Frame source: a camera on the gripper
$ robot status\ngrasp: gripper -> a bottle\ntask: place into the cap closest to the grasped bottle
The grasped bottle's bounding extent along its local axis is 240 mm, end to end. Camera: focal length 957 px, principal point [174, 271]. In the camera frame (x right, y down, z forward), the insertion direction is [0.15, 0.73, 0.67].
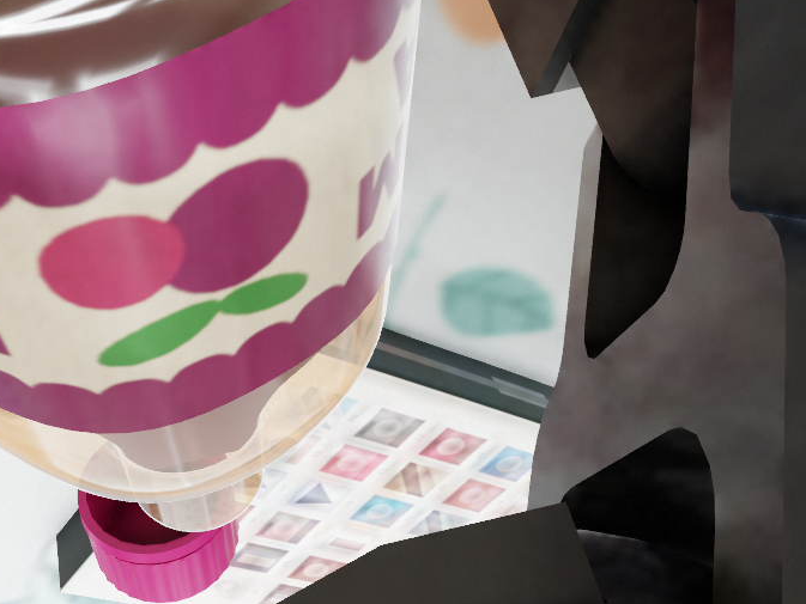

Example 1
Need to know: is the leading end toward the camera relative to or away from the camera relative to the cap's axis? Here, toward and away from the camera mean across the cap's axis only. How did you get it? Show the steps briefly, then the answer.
Leading end at [196, 466], cap at [154, 484]
Gap along the axis ≈ 9.4 mm
Pushed straight in, it lands at [202, 494]
Its miss has a component of 22.6 px toward the camera
Scale that way ≈ 4.28 px/mm
Offset = 22.6 / 4.28 = 5.3 mm
Final answer: Toward
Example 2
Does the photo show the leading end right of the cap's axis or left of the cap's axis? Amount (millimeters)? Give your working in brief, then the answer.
Leading end at [196, 466], cap at [154, 484]
Gap along the axis ≈ 9.4 mm
Pushed straight in, it lands at [202, 494]
Its miss has a component of 44.8 px right
Scale that way ≈ 5.16 px/mm
Offset = 44.8 / 5.16 = 8.7 mm
Final answer: 8.7 mm right
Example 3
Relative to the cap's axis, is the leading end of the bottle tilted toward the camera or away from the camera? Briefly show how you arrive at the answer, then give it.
Leading end at [196, 466]
50 mm back along its center line: [160, 321]
If it were straight, that would be at [151, 268]
The difference has a component of 47.8 px toward the camera
At about 4.62 px/mm, that's 47.8 / 4.62 = 10.3 mm
Its back end leans asin(10.3 / 50) = 12° that way, so its leading end points away from the camera
Final answer: Away
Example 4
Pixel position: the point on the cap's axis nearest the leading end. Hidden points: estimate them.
[145, 455]
